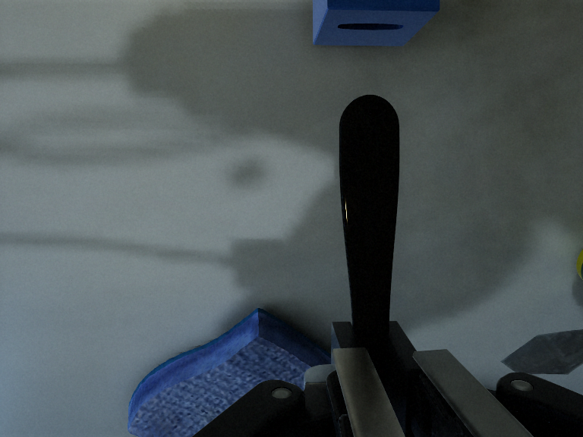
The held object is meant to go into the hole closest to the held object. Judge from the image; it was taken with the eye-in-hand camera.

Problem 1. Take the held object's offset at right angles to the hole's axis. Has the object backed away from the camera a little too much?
No
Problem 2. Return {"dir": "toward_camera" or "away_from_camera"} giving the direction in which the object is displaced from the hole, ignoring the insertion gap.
{"dir": "toward_camera"}
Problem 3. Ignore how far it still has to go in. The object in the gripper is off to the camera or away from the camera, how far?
To the camera, 9 mm.
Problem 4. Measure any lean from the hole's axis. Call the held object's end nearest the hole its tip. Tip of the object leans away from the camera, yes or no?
No
